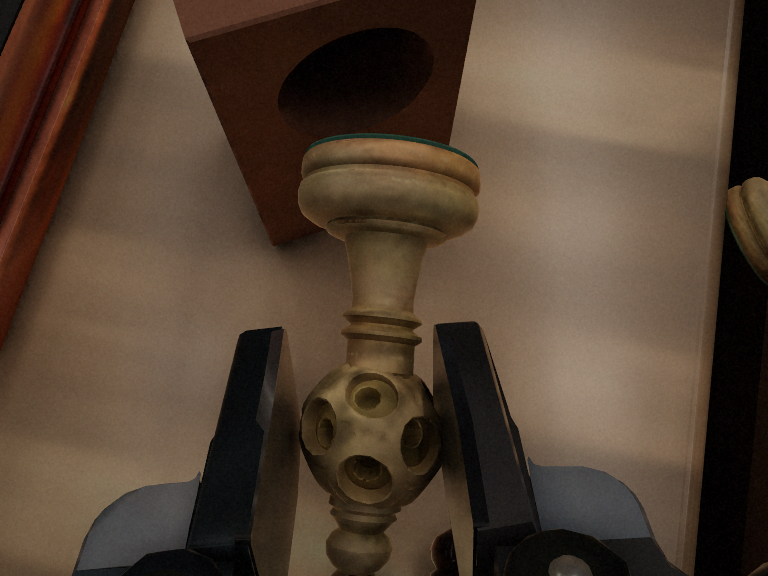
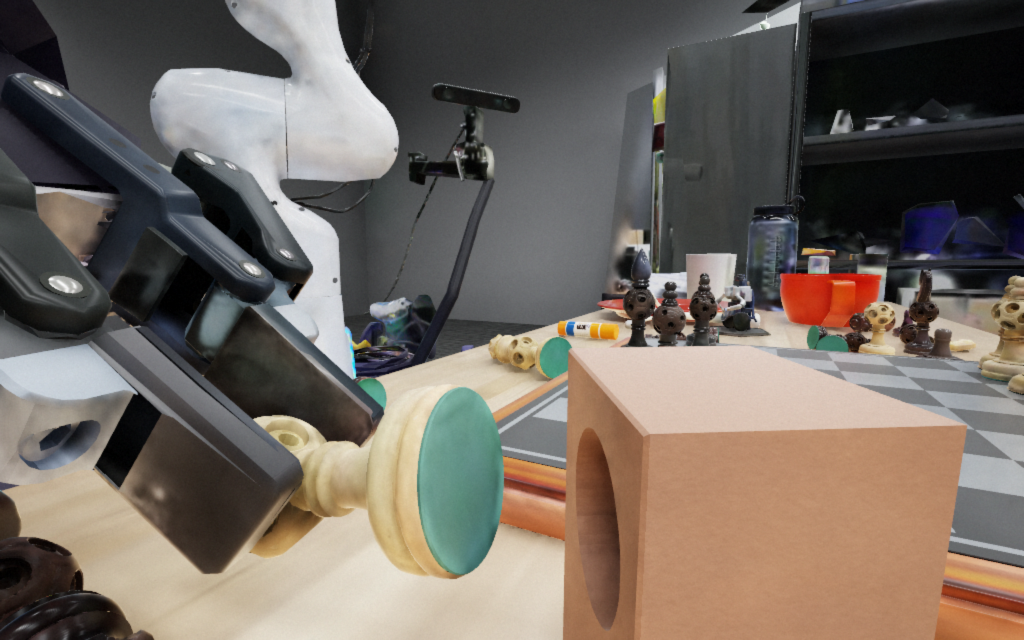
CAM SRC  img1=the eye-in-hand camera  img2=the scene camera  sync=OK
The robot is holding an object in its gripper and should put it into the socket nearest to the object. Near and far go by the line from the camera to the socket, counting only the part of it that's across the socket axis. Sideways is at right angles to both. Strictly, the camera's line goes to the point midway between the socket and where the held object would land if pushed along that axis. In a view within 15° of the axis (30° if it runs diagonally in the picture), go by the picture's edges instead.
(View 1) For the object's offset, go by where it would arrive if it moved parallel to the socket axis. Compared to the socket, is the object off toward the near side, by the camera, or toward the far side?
Toward the near side, 8.1 mm.

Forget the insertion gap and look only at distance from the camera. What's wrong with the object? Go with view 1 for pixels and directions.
Too close to the camera.

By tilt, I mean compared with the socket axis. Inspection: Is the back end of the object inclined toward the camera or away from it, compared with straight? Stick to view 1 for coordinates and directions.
The back end is inclined 7° away from the camera.

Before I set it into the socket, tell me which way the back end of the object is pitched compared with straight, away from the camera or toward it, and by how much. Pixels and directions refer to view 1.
Away from the camera by 7°

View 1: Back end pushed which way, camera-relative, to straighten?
Toward the camera.

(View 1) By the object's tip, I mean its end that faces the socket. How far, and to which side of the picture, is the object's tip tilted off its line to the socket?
25° to the right
